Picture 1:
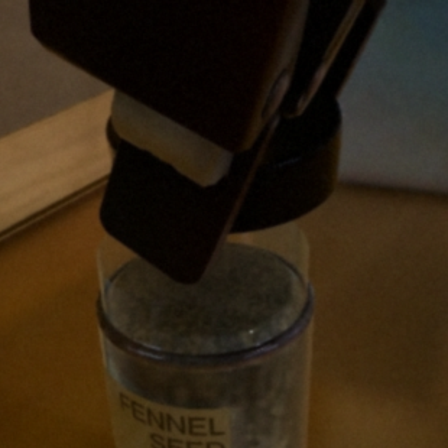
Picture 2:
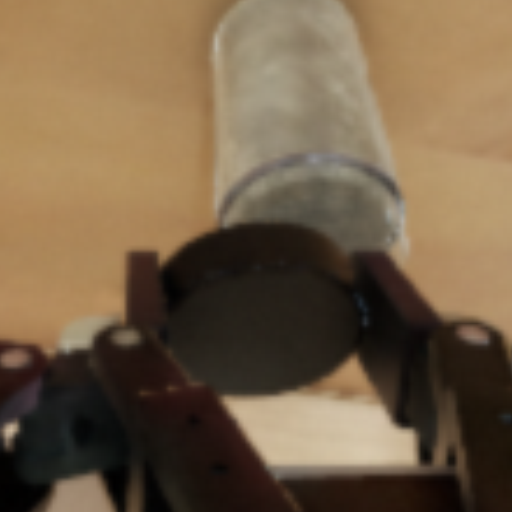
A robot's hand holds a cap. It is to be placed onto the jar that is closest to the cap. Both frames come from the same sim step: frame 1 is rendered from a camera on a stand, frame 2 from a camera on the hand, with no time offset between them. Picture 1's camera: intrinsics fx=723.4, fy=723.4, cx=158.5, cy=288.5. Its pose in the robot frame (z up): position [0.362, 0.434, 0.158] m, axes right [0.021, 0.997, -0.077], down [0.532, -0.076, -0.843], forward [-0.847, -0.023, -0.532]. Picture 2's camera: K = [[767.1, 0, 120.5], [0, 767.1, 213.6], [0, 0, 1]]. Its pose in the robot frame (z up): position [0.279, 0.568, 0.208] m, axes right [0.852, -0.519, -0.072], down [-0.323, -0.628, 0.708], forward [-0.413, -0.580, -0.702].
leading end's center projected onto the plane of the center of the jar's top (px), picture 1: x=225, y=212
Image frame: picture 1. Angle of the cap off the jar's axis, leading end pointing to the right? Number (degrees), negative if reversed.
1
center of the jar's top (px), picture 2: x=314, y=261
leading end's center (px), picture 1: x=224, y=172
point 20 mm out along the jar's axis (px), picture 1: x=196, y=145
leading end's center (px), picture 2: x=251, y=294
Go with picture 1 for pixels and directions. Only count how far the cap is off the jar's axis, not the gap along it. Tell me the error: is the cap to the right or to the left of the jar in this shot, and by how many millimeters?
To the right, 5 millimeters
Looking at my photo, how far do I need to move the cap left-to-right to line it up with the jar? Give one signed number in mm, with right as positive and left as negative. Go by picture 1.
-5 mm
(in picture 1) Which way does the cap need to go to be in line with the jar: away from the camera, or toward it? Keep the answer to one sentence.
It needs to go toward the camera.
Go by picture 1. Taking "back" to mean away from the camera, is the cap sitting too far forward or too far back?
too far back
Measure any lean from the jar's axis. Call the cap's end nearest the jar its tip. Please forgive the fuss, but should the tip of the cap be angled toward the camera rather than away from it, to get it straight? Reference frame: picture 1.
Yes
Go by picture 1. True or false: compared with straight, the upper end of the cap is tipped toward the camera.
True
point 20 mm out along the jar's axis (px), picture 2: x=324, y=334
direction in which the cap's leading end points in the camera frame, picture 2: [-0.02, -0.68, 0.73]
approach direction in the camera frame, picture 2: [0.07, -0.71, 0.70]
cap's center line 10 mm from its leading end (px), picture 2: x=258, y=330
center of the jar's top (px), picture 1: x=201, y=245
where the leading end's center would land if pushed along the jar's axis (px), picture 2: x=249, y=263
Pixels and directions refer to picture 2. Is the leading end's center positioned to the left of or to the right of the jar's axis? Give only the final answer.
left
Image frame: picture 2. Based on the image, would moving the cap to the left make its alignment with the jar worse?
Yes
